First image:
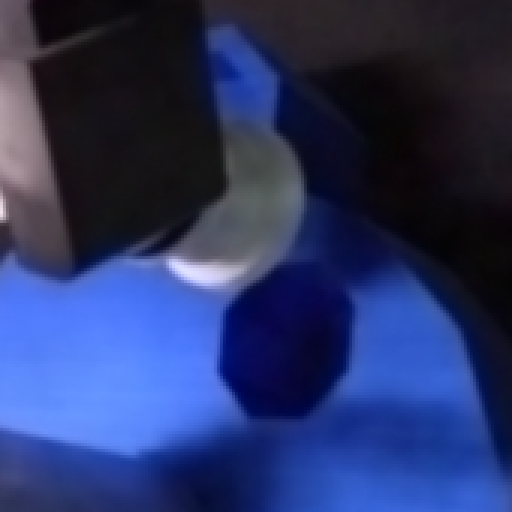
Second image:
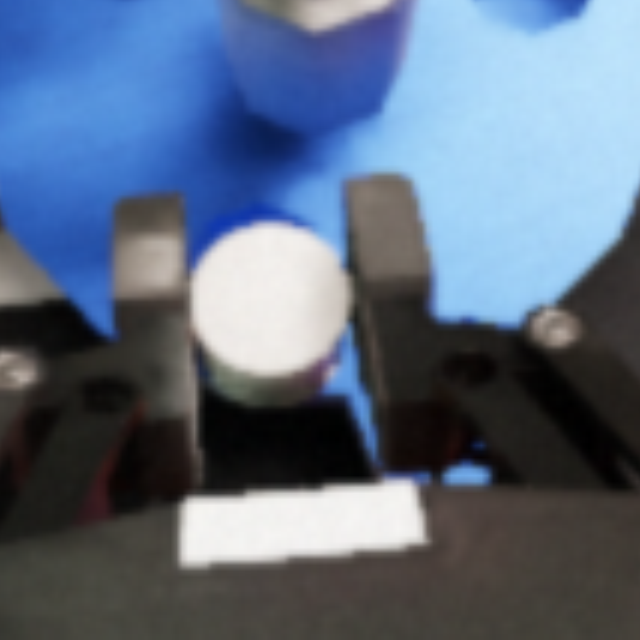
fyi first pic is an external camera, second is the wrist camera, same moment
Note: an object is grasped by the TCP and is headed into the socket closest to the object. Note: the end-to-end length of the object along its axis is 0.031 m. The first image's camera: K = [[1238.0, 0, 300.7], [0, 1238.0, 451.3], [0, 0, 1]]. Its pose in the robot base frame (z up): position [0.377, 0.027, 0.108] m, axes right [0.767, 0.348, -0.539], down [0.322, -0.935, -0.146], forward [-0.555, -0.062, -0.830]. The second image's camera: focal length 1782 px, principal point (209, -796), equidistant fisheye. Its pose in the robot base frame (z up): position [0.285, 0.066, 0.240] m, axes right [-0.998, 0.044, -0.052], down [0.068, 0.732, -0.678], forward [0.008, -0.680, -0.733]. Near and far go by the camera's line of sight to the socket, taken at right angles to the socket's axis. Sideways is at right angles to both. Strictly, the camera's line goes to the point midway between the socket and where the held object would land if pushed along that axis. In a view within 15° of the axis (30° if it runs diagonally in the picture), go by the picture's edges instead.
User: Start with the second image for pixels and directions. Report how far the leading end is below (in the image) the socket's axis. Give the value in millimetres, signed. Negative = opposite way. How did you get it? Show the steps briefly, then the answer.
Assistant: Leading end at (272, 342), socket at (257, 272)
Gap along the axis ≈ 13.0 mm
Pushed straight in, it lands at (274, 351)
Its miss has a component of 79.9 px toward the bottom of the picture
Scale that way ≈ 7.03 px/mm
Offset = 79.9 / 7.03 = 11.4 mm
Final answer: 11.4

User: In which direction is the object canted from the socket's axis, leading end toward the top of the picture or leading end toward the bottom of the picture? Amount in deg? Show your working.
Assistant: Leading end at (272, 342)
30 mm back along its center line: (270, 300)
If it were straight, that would be at (266, 314)
The difference has a component of 13.9 px toward the top of the picture
At about 8.48 px/mm, that's 13.9 / 8.48 = 1.6 mm
Its rear end leans asin(1.6 / 30) = 3° that way, so its leading end points toward the bottom of the picture
Final answer: Down, 3°
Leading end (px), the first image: (243, 211)
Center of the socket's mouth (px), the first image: (283, 340)
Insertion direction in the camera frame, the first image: [0.54, 0.15, 0.83]
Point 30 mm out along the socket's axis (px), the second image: (250, 237)
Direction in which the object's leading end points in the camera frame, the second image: [0.04, 0.72, 0.70]
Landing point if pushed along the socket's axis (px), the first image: (307, 245)
